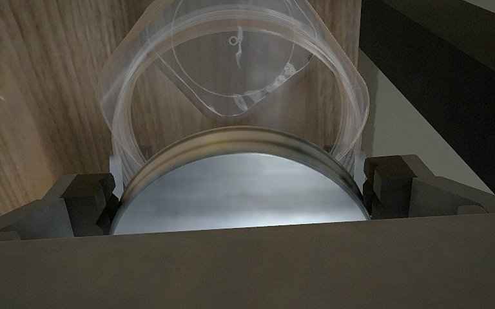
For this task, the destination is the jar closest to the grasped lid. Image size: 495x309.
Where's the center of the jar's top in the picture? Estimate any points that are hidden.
[238, 151]

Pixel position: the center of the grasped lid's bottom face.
[242, 242]

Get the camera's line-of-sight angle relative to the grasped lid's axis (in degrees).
36.6

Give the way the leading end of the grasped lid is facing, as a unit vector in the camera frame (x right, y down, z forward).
[-0.02, -0.43, 0.90]

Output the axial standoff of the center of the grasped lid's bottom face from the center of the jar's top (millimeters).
5.3

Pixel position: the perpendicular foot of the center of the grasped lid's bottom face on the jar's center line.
[238, 159]

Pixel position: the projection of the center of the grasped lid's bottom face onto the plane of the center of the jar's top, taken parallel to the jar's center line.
[241, 232]

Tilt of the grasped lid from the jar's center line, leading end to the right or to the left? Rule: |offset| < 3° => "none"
none

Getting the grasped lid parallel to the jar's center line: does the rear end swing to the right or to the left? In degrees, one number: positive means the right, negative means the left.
0.7

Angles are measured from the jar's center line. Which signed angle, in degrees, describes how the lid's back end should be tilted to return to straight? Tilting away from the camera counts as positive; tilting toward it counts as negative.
+4.4°

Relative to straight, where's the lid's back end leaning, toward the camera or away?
It's leaning toward the camera.

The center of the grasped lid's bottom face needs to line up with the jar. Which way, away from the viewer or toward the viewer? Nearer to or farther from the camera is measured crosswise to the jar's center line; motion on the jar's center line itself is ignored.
toward

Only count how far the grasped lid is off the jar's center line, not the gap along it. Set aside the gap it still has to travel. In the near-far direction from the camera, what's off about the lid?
It's too far from the camera.

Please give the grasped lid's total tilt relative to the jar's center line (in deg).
4.5
